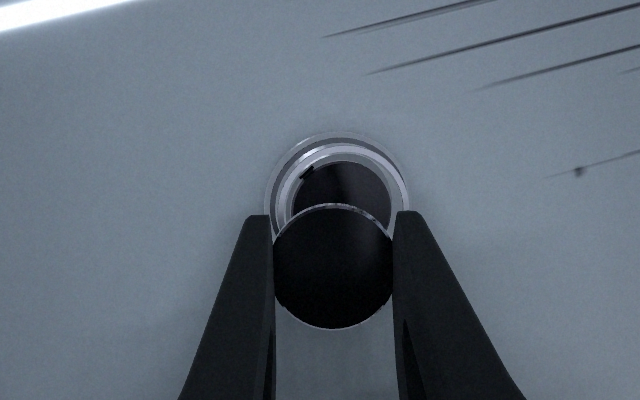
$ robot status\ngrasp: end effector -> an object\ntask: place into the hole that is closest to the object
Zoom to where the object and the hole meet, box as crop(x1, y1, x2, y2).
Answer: crop(220, 60, 510, 350)
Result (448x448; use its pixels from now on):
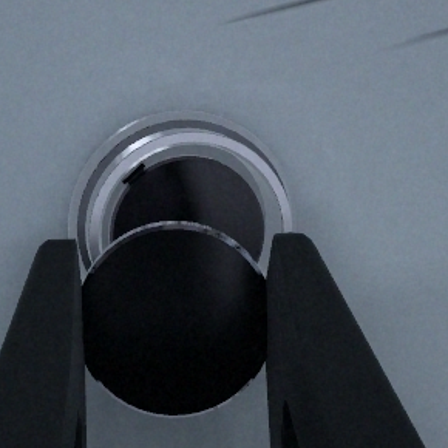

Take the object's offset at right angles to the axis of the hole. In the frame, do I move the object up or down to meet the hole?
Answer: up

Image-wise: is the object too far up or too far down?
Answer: Too far down

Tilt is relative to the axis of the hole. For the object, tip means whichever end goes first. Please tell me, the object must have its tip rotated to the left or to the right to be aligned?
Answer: To the left.

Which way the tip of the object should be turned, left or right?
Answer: It should be turned to the left.
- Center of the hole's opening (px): (191, 235)
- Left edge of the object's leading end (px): (75, 315)
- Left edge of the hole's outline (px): (100, 237)
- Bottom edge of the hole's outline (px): (191, 323)
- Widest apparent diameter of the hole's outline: 181 px
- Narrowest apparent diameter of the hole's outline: 174 px
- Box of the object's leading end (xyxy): [76, 219, 270, 407]
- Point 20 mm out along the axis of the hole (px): (223, 269)
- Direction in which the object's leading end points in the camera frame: [-0.02, -0.18, 0.98]

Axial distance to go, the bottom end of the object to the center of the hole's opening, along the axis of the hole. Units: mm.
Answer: Hard to tell from nearly end-on: roughly 14 to 28 mm. A look from the side would settle it.
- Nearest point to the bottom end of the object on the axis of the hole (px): (231, 277)
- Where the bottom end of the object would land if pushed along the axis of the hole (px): (144, 266)
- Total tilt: 6°
